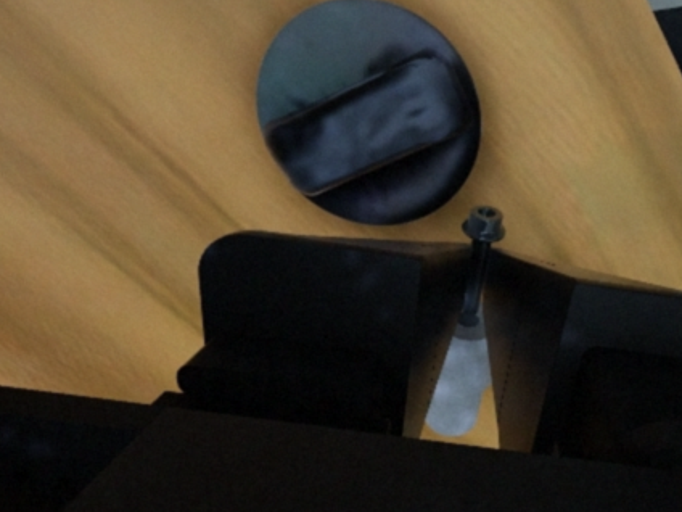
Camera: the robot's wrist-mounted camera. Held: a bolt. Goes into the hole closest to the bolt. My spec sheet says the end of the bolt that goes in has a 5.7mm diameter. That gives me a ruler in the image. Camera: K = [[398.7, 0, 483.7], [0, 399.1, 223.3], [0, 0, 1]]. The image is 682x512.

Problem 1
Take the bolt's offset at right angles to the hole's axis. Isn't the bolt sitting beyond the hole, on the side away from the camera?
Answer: Yes

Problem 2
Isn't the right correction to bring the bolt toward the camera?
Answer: Yes

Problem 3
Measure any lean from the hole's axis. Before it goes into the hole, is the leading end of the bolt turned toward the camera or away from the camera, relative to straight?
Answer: away

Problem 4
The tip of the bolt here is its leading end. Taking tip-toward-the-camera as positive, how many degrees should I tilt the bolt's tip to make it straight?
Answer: 3 degrees

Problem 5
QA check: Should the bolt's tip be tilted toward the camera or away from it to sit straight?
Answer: The tip should be tilted 3° toward the camera.
